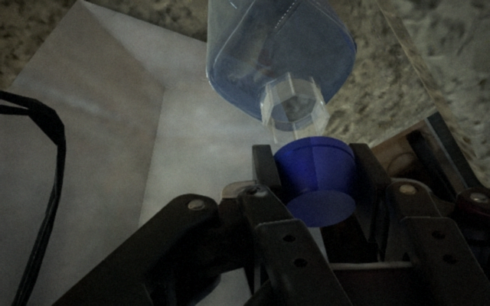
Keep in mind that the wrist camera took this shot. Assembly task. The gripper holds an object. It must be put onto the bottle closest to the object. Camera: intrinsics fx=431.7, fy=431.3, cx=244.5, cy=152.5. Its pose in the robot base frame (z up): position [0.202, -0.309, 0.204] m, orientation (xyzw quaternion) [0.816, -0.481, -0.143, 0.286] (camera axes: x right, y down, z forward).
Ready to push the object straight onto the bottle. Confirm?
No. Swing the object's rear end 4° right and 14° towards the camera, pivoting on its leading end. Move the object 2 mm left and 11 mm towards the camera. Then slide it straight on.
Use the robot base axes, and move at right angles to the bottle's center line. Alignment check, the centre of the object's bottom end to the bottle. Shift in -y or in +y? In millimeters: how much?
+y, 9 mm
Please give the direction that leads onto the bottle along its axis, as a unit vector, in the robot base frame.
[0.00, 0.00, -1.00]
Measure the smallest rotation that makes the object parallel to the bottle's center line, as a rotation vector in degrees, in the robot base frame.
[-7, 12, 0]
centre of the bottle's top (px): (296, 121)
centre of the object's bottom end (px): (311, 161)
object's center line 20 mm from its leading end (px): (318, 206)
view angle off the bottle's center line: 34°
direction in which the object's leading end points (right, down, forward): [-0.03, -0.78, 0.62]
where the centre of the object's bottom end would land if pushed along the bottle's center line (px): (306, 141)
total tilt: 14°
